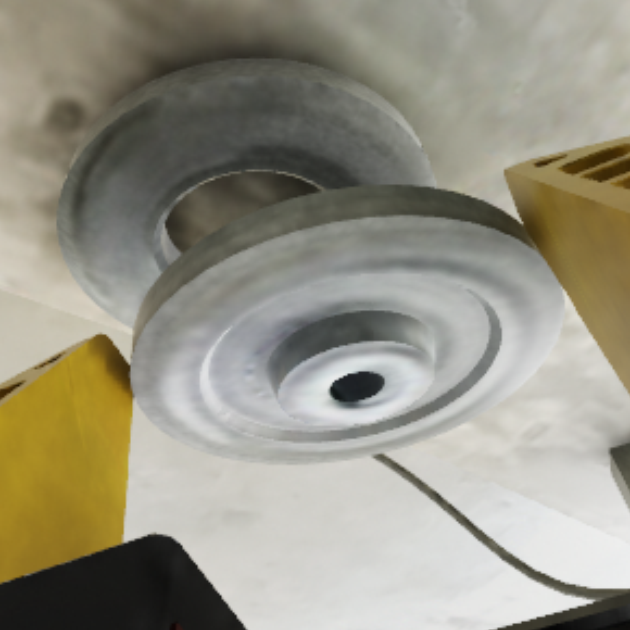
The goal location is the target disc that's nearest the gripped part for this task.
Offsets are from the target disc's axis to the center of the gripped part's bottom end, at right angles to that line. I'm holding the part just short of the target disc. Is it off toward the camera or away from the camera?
It's off away from the camera.
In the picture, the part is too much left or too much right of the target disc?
Too much right
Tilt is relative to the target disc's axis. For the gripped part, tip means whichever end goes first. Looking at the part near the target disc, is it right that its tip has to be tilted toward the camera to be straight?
No
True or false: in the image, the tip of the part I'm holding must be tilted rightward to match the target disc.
True
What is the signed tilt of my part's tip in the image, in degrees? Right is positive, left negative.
-2°
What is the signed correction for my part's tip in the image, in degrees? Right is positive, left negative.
2°
